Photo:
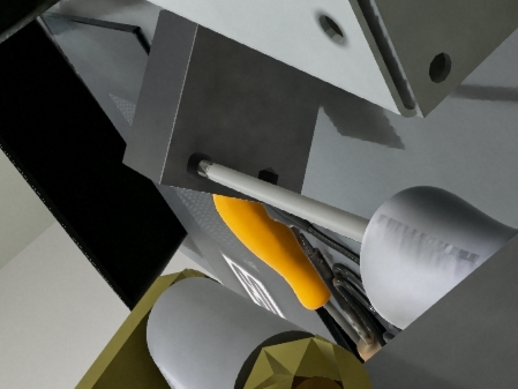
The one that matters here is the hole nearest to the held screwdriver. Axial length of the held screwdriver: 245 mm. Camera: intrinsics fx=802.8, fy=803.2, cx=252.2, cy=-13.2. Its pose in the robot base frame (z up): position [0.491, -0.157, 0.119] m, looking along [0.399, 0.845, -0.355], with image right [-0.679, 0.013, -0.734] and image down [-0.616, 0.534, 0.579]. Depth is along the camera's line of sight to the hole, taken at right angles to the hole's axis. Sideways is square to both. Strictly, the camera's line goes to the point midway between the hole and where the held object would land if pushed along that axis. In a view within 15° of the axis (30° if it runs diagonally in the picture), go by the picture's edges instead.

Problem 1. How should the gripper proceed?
It's lined up and straight, so guide it straight in.
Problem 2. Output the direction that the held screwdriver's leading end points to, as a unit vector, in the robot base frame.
[0.61, 0.79, 0.02]
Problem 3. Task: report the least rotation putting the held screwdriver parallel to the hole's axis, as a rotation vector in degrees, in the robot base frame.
[-1, 1, 0]
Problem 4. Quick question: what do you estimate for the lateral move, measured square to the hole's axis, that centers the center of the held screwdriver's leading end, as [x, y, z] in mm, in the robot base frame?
[-0.2, 0.1, 0.1]
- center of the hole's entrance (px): (199, 166)
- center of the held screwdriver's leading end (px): (200, 166)
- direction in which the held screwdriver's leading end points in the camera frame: [-0.42, 0.06, 0.91]
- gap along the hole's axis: 1.3 mm
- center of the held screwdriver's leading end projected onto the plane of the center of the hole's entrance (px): (199, 165)
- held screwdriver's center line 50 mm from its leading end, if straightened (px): (258, 191)
